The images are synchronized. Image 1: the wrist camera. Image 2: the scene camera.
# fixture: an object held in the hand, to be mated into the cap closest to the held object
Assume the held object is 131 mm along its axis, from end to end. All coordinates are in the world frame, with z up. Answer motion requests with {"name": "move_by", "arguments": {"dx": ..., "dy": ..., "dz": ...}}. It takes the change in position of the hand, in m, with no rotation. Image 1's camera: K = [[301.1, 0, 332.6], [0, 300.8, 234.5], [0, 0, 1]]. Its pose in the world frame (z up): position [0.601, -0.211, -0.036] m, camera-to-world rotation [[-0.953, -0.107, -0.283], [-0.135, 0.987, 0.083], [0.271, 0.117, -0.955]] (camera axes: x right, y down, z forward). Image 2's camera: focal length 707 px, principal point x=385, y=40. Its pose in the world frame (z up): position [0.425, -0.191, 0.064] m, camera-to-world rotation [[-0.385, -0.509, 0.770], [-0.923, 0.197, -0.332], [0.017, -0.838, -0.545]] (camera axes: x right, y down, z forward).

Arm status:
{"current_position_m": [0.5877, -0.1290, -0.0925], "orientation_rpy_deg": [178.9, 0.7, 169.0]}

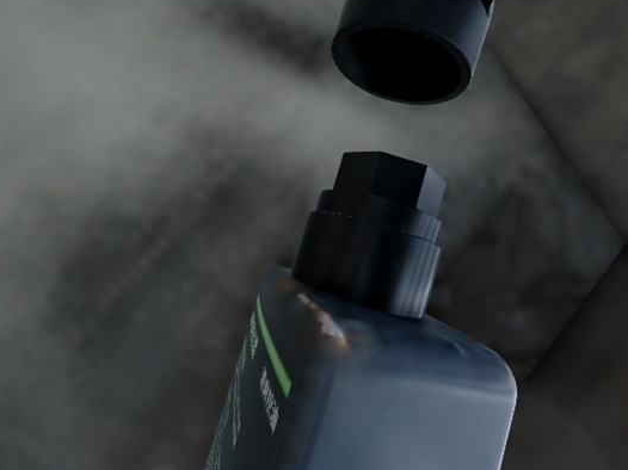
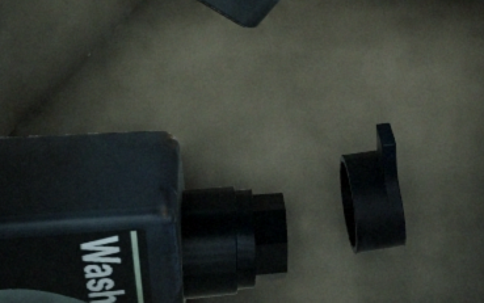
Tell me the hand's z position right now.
-0.0925

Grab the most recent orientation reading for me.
[178.9, 0.7, 169.0]
